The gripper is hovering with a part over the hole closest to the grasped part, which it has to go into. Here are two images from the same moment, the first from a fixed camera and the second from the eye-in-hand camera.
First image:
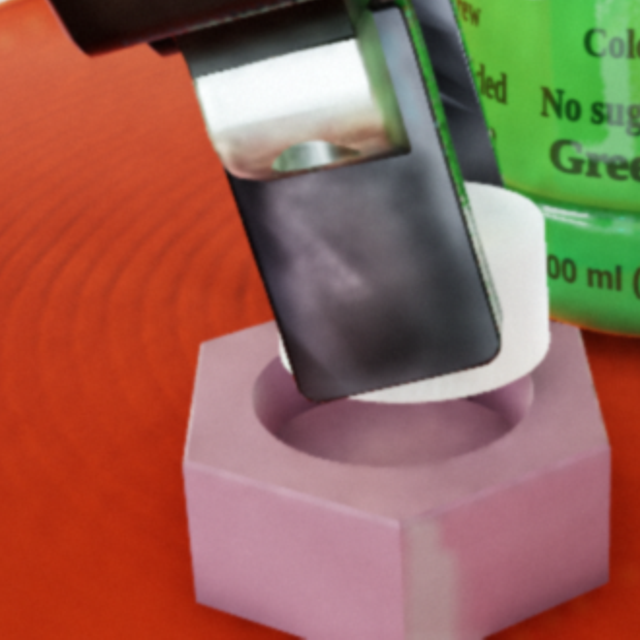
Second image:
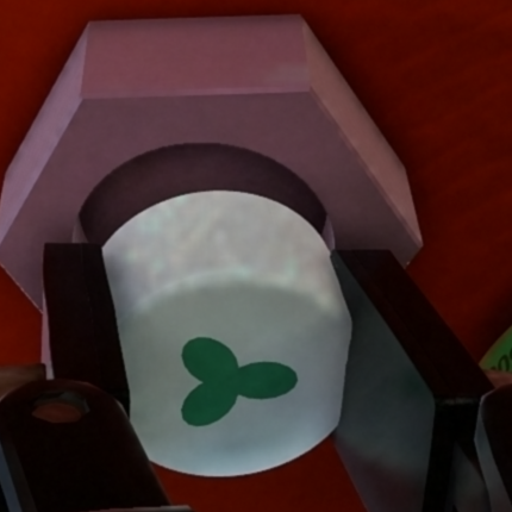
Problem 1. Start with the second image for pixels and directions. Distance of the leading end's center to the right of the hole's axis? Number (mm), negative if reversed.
0.8
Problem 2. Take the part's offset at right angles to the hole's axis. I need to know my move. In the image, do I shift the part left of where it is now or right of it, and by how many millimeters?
Left of it, 0.8 mm
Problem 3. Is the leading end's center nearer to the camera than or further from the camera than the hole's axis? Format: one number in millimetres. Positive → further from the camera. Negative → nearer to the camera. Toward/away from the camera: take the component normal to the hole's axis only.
2.7
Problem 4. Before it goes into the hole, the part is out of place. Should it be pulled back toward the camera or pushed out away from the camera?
Pulled back
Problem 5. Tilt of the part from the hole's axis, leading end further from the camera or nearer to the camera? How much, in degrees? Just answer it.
1° further
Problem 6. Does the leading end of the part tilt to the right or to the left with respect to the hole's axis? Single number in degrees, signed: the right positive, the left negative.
-7
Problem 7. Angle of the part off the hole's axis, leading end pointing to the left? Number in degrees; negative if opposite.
7
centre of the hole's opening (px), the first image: (391, 389)
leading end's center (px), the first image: (414, 351)
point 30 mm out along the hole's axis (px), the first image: (381, 146)
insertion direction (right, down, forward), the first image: [0.06, 0.92, 0.40]
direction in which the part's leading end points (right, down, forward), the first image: [0.07, 0.96, 0.28]
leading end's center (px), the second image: (209, 291)
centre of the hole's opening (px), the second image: (201, 251)
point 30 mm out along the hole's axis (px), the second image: (204, 425)
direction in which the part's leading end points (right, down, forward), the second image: [-0.01, -0.47, 0.88]
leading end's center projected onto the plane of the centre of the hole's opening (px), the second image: (209, 269)
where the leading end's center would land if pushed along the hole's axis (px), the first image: (415, 384)
